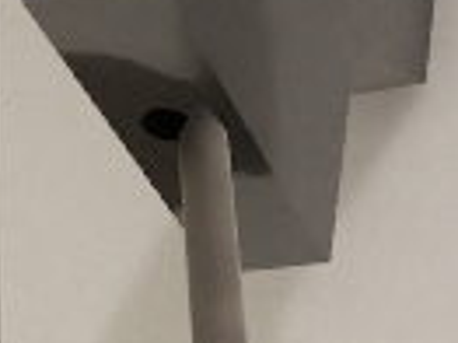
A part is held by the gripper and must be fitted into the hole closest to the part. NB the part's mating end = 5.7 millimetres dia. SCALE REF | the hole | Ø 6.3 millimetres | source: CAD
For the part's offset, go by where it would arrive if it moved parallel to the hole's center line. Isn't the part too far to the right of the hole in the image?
Yes

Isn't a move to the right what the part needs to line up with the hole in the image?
No

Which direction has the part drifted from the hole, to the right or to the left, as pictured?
It has drifted to the right.

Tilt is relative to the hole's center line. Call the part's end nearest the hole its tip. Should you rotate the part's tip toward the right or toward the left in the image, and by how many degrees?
Toward the right, 8°

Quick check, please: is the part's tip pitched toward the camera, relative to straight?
No

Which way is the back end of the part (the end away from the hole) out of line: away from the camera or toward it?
Toward it

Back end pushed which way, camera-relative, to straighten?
Away from the camera.

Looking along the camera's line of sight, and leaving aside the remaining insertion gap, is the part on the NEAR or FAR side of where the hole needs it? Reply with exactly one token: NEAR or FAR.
NEAR
